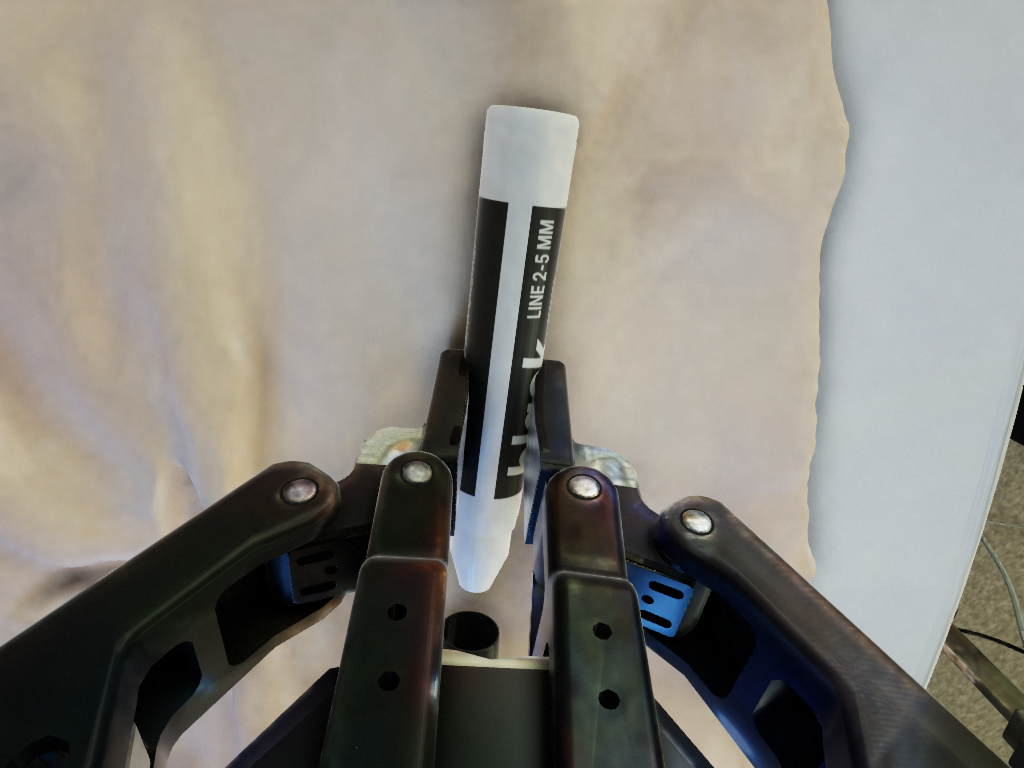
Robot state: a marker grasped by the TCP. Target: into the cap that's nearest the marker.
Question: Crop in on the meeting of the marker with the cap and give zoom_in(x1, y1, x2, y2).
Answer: zoom_in(300, 390, 630, 720)
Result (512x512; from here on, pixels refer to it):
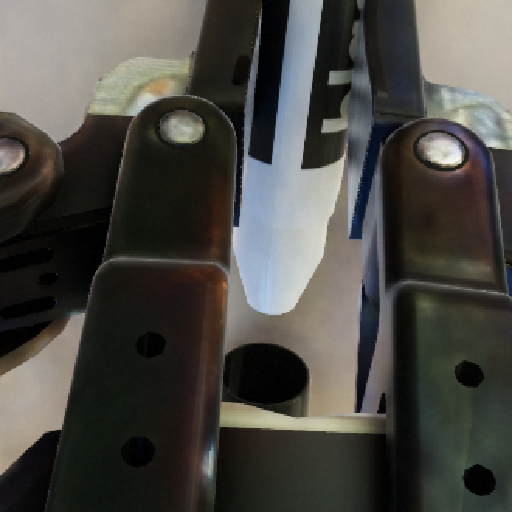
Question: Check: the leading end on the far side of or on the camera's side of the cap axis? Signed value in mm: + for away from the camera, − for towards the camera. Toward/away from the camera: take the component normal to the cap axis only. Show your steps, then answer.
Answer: Leading end at [271, 298], cap at [264, 373]
Gap along the axis ≈ 15.9 mm
Pushed straight in, it lands at [262, 379]
Its miss has a component of 6.3 px towards the camera
Scale that way ≈ 4.14 px/mm
Offset = 6.3 / 4.14 = 1.5 mm
Answer: -1.5
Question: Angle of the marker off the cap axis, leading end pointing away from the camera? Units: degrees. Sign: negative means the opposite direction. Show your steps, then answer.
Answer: Leading end at [271, 298]
50 mm back along its center line: [307, 9]
If it were straight, that would be at [305, 7]
The difference has a component of 1.2 px towards the camera
At about 2.35 px/mm, that's 1.2 / 2.35 = 0.5 mm
Its tail end leans asin(0.5 / 50) = 1° that way, so its leading end points away from the camera
Answer: 1
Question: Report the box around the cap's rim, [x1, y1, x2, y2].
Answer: [220, 343, 307, 404]
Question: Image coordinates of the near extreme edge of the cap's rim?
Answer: [260, 404]
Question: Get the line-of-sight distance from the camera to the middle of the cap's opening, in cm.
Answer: 17.9 cm
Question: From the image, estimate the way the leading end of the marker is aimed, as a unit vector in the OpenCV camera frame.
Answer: [-0.12, 0.94, 0.33]
